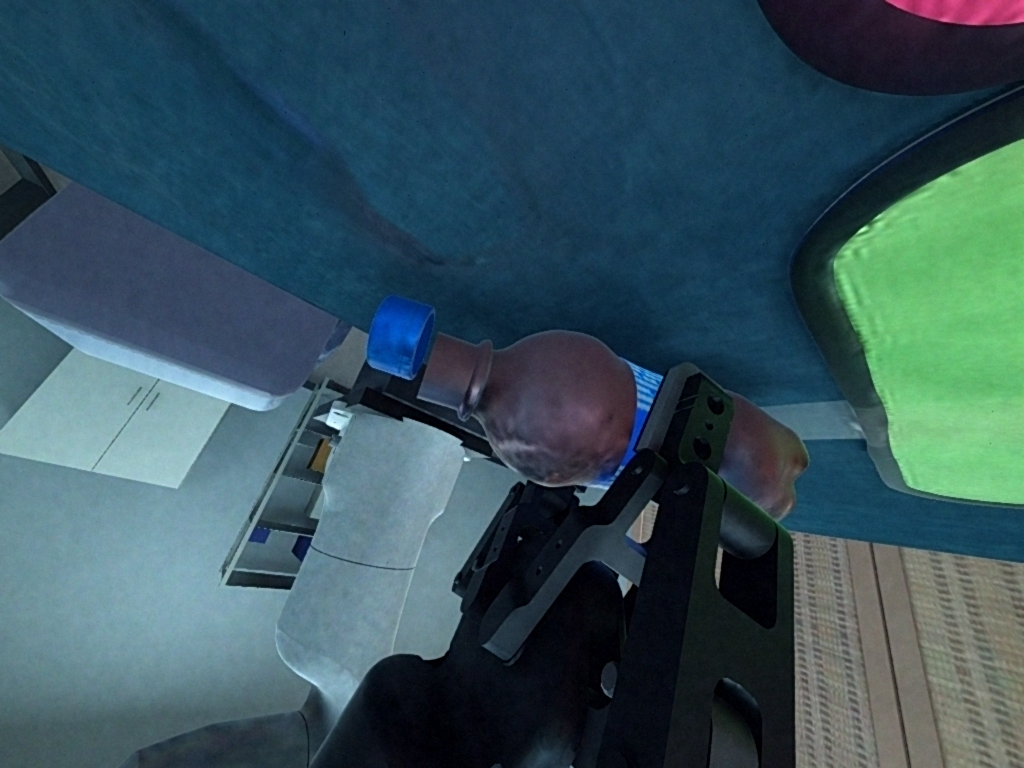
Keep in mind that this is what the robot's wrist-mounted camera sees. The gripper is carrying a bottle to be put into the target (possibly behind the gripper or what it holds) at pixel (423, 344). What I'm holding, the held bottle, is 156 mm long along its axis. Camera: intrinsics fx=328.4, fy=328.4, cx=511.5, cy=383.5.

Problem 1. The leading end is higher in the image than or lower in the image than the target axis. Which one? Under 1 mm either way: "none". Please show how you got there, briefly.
Leading end at (426, 364), target at (423, 344)
Gap along the axis ≈ 4.8 mm
Pushed straight in, it lands at (413, 360)
Its miss has a component of 18.3 px toward the bottom of the picture
Scale that way ≈ 2.66 px/mm
Offset = 18.3 / 2.66 = 6.9 mm
=> lower
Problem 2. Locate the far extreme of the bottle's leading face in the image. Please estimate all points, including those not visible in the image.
(427, 363)
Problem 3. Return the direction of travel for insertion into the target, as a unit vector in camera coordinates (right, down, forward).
[-0.94, -0.31, -0.14]
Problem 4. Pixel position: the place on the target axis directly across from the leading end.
(435, 348)
